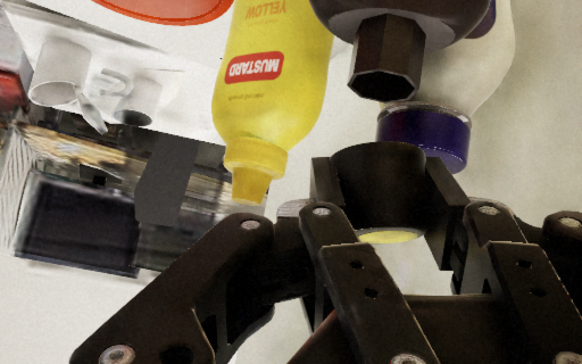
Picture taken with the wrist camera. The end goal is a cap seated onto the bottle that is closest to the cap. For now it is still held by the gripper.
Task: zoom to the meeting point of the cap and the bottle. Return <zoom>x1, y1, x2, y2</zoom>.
<zoom>220, 0, 520, 300</zoom>
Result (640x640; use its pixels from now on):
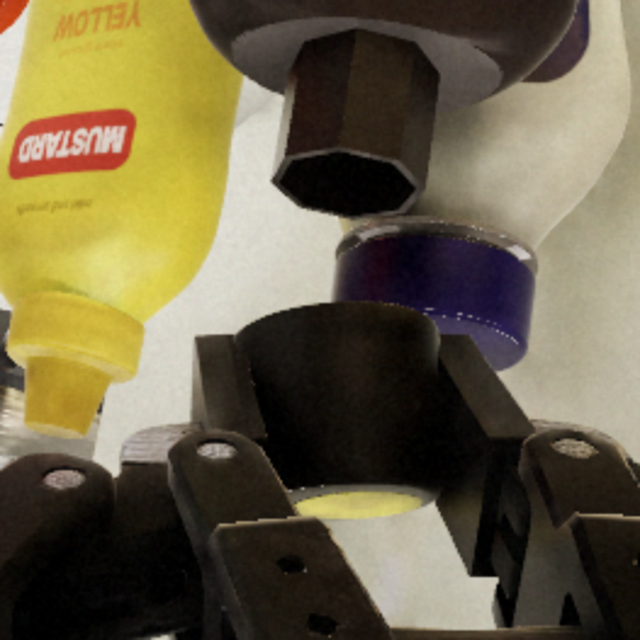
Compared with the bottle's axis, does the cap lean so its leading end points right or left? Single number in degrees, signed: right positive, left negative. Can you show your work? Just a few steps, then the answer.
Leading end at (333,339)
20 mm back along its center line: (341,463)
If it were straight, that would be at (315,462)
The difference has a component of 26.2 px right
At about 6.71 px/mm, that's 26.2 / 6.71 = 3.9 mm
Its tail end leans asin(3.9 / 20) = 11° that way, so its leading end points left
Answer: -11
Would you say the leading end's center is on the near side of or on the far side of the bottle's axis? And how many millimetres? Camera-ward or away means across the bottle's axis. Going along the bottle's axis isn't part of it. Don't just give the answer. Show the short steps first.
Leading end at (333,339), bottle at (346,185)
Gap along the axis ≈ 30.9 mm
Pushed straight on, it lands at (358,163)
Its miss has a component of 23.4 px to the near side
Scale that way ≈ 2.83 px/mm
Offset = 23.4 / 2.83 = 8.3 mm
Answer: 8.3 mm to the near side
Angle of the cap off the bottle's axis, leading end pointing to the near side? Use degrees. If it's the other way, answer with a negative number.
-1
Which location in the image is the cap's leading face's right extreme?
(437,334)
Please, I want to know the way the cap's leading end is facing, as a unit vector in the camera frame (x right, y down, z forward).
[-0.01, -0.95, 0.31]
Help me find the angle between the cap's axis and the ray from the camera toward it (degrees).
70
